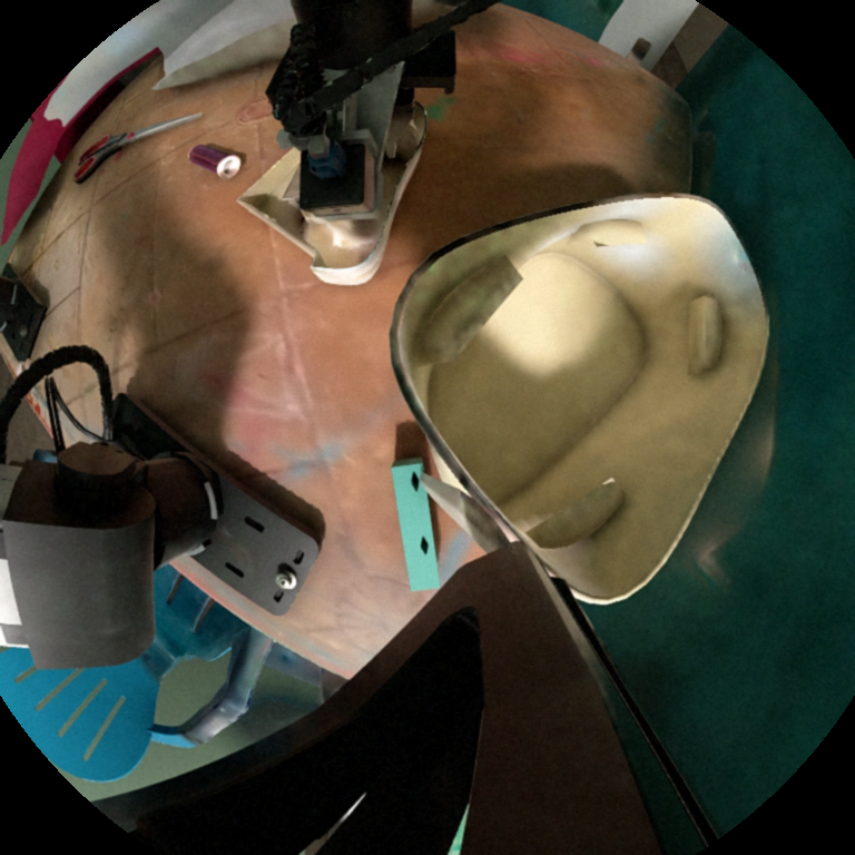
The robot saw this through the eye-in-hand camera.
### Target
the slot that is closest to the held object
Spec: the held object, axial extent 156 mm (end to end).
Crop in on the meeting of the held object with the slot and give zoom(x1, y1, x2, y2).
zoom(360, 410, 480, 530)
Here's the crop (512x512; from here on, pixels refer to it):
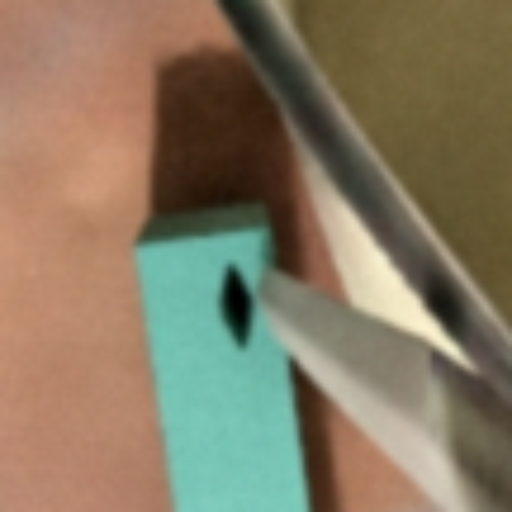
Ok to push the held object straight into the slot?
Not yet. Tilt the held object's rear end 4.9° left and 3.5° down in the image, pivoting on its leading end. Shift the held object 3.5 mm left and 1.9 mm down in the image. Then slide it straight in.
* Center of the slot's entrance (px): (236,306)
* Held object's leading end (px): (264,294)
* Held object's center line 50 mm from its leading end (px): (321,347)
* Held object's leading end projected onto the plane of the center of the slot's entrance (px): (264,291)
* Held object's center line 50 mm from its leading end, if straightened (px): (275,381)
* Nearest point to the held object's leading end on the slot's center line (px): (236,309)
